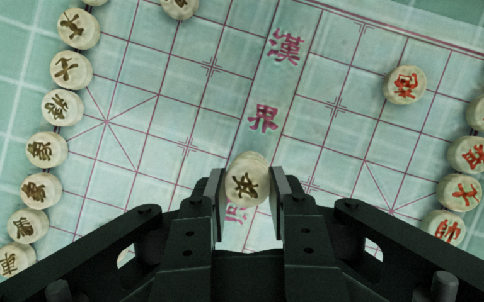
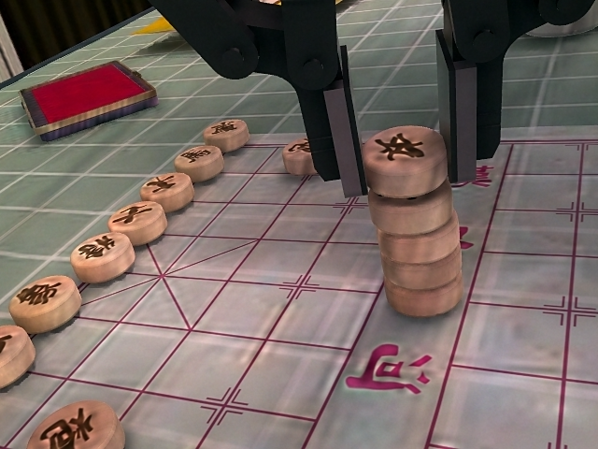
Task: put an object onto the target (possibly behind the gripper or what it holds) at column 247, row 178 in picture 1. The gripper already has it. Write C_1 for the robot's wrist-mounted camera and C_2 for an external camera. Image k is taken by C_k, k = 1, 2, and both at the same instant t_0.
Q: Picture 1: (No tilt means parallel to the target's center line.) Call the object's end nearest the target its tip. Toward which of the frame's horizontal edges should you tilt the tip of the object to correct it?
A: Toward the bottom edge
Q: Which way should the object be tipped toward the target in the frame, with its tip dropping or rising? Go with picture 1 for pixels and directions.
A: dropping
